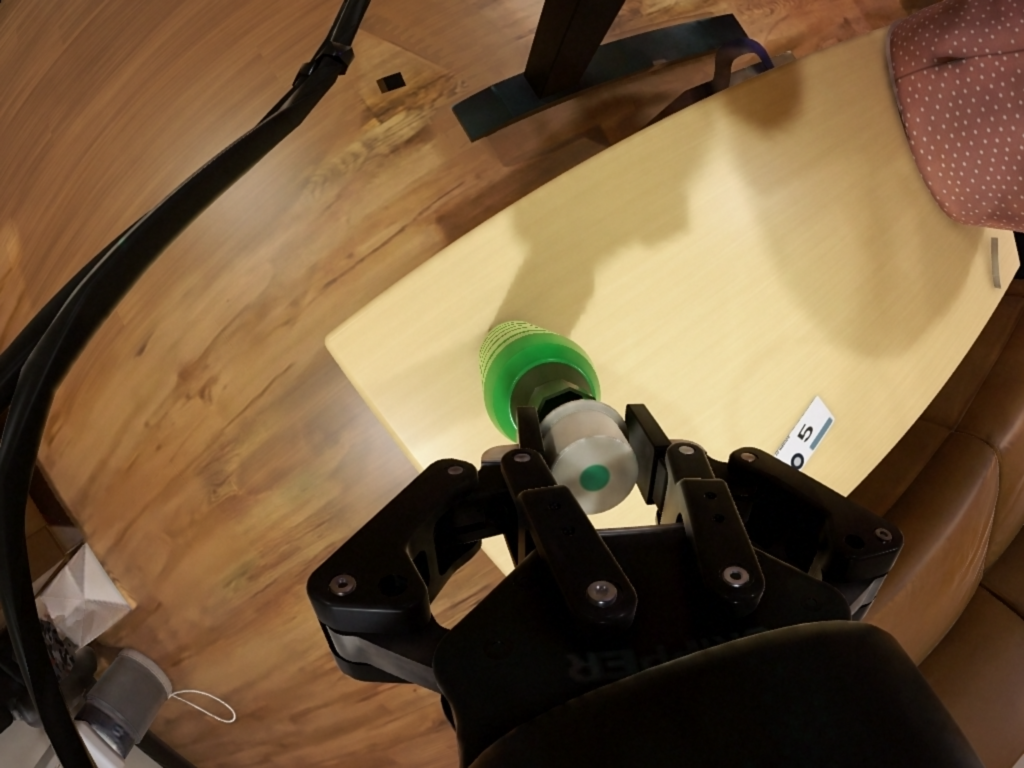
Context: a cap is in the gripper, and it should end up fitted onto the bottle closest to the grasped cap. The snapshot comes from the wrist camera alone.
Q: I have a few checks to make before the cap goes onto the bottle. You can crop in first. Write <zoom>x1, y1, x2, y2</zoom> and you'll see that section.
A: <zoom>480, 340, 660, 520</zoom>
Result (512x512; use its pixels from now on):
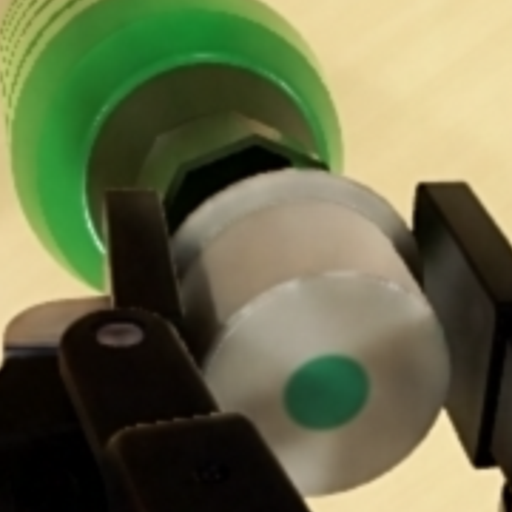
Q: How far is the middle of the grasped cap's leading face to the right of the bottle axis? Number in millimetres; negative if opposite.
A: 1.9
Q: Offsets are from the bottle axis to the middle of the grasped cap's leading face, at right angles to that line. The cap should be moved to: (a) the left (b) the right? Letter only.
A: a
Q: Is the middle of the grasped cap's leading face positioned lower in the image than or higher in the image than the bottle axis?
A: Lower
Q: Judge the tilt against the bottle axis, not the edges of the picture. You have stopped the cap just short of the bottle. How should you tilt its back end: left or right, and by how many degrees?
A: Right, 2°
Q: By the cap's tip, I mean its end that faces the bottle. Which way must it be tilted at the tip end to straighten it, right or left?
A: left
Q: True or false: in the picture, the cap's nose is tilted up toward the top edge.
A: True
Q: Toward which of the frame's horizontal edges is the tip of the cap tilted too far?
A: Toward the top edge
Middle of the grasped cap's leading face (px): [287, 297]
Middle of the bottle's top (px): [250, 238]
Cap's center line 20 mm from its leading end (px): [321, 377]
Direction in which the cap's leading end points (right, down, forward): [-0.06, -0.34, 0.94]
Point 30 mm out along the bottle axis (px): [306, 307]
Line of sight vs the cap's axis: 30°
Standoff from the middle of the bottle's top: 14.0 mm
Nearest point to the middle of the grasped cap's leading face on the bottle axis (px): [274, 267]
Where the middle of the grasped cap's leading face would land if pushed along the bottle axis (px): [262, 266]
